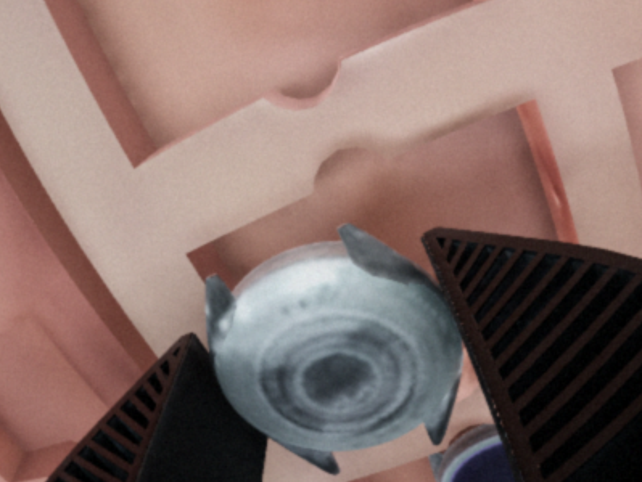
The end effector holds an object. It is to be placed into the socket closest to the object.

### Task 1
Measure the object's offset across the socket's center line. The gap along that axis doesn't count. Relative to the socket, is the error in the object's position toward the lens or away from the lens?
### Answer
Toward the lens
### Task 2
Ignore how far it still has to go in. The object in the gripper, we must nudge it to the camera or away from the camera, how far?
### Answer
Away from the camera, 5.4 mm.
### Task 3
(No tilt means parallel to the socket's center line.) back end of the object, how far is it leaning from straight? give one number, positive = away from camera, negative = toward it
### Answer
+2.2°
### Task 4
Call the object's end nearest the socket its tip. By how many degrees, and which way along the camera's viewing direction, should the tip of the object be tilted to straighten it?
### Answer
2.2° away from the camera
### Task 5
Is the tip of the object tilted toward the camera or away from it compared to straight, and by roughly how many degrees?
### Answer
Toward the camera, 2.2°
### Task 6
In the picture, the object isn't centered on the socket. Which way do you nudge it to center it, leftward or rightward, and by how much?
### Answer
Rightward, 15.8 mm
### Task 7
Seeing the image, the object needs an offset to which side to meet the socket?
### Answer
The right
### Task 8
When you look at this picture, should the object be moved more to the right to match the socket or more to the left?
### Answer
right
